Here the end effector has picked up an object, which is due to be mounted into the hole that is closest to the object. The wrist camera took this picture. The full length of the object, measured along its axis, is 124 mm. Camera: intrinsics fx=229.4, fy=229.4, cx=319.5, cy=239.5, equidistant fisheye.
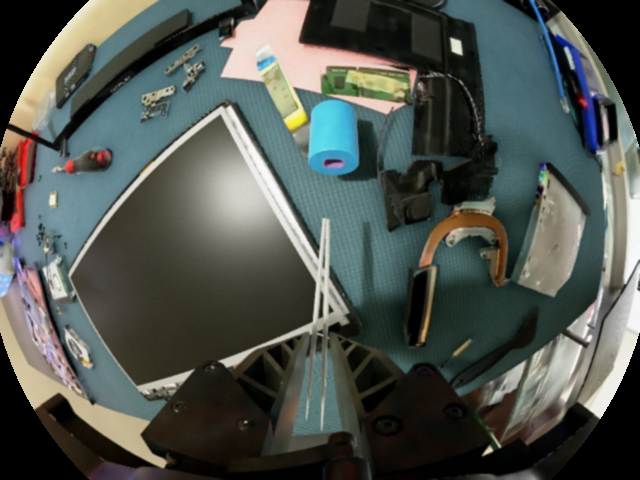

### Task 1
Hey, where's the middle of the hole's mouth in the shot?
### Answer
x=333, y=163
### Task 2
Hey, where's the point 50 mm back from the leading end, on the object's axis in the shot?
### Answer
x=320, y=319
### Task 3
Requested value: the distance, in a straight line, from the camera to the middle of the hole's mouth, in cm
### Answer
13.1 cm
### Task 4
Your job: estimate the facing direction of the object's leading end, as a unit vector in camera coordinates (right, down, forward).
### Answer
[0.05, -1.00, 0.08]
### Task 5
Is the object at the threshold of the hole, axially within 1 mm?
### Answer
No
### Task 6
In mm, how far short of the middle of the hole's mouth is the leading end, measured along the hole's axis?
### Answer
33.8 mm
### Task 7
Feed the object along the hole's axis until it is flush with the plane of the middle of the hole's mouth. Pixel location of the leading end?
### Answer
x=327, y=160
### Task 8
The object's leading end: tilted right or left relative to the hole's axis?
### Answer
Right
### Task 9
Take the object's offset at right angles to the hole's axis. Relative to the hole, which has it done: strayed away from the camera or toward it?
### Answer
toward
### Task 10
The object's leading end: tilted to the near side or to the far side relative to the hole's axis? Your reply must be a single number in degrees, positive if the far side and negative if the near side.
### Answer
-7.5
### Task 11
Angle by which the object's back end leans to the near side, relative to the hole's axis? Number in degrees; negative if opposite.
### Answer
-7.5
